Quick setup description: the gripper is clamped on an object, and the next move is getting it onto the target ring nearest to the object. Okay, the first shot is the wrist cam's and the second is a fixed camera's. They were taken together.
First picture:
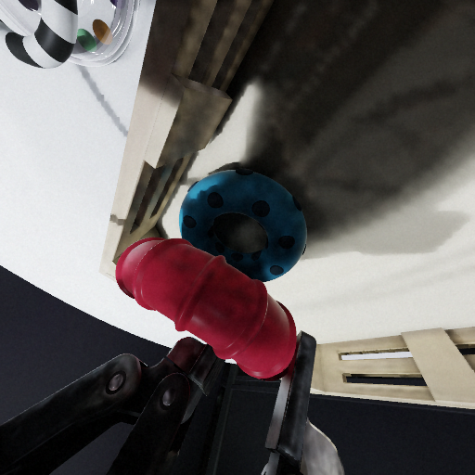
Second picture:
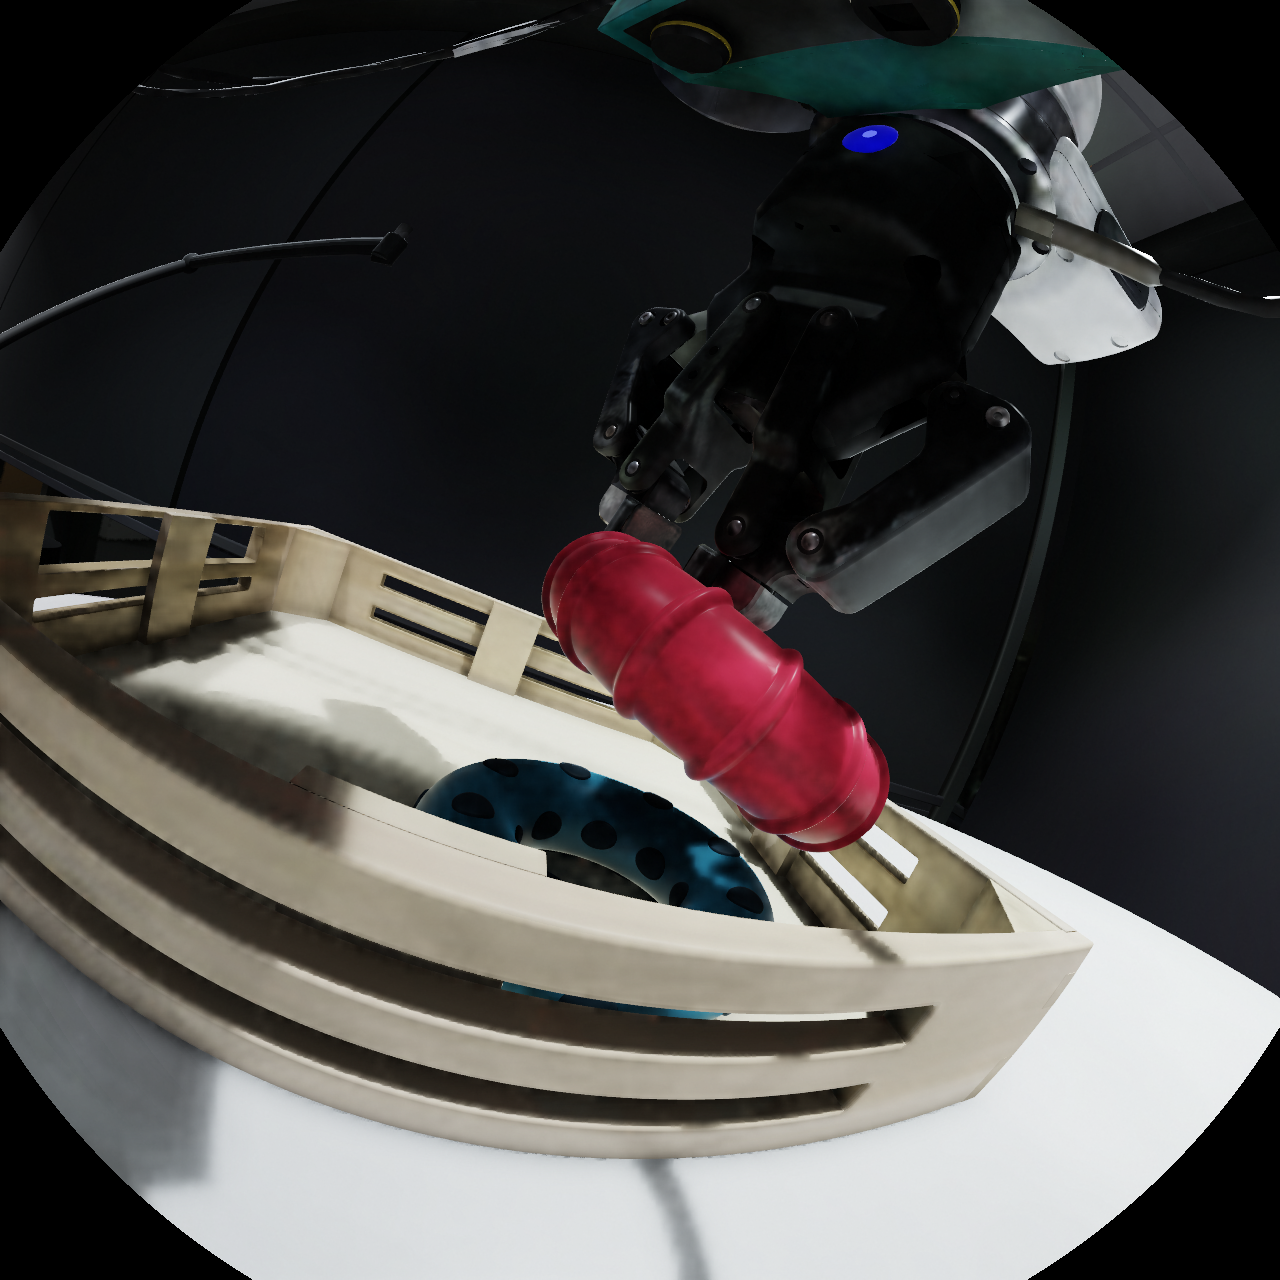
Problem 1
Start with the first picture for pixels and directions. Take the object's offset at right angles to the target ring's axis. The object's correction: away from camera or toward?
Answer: Toward the camera.
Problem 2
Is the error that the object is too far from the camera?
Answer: Yes
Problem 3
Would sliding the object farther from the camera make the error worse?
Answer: Yes
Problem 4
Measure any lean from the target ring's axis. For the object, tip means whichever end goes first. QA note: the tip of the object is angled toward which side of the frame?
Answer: Right
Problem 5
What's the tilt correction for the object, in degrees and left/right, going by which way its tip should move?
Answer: 8.4° left
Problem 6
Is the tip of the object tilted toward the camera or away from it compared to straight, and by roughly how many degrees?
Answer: Toward the camera, 17.1°
